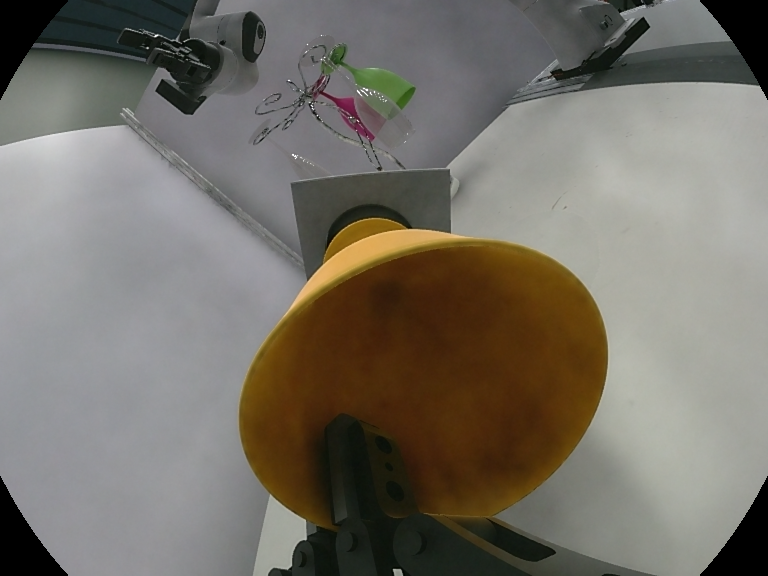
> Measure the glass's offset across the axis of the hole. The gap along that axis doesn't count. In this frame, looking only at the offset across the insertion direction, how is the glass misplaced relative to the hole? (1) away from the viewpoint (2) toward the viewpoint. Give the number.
1
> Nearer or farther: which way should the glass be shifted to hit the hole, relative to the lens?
Nearer
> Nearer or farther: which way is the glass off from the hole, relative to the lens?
Farther
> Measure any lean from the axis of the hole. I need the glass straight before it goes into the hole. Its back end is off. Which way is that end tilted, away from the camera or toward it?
Toward the camera.
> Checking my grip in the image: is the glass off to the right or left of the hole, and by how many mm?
Right, 3.9 mm
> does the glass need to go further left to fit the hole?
yes
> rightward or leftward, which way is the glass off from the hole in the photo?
rightward
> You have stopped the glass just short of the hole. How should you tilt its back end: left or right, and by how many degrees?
Left, 5°
